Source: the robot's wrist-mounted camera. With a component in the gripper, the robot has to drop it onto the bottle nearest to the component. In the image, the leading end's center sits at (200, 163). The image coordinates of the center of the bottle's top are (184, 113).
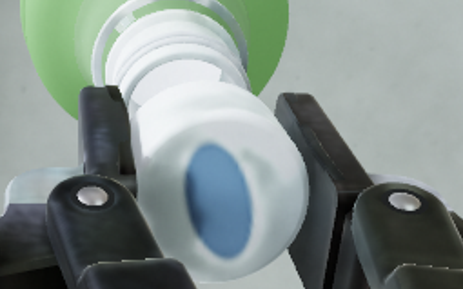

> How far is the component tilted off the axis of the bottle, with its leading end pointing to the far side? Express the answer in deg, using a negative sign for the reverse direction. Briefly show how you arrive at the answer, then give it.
If it were straight, the component would be seen about 29° from end-on
It's seen about 23° from end-on
Its rear end leans 29 - 23 = 6° to the near side, so its leading end points to the far side
Answer: +6
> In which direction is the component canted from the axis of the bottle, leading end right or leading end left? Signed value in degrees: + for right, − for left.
-3
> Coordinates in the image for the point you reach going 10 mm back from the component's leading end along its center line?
(211, 185)
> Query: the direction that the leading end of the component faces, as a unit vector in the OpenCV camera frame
[-0.10, -0.32, 0.94]
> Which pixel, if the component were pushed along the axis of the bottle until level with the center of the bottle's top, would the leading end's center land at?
(184, 112)
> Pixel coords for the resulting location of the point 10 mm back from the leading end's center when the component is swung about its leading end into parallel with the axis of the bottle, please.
(210, 192)
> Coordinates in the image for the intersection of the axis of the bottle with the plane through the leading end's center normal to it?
(201, 164)
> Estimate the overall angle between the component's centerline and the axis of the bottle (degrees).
7
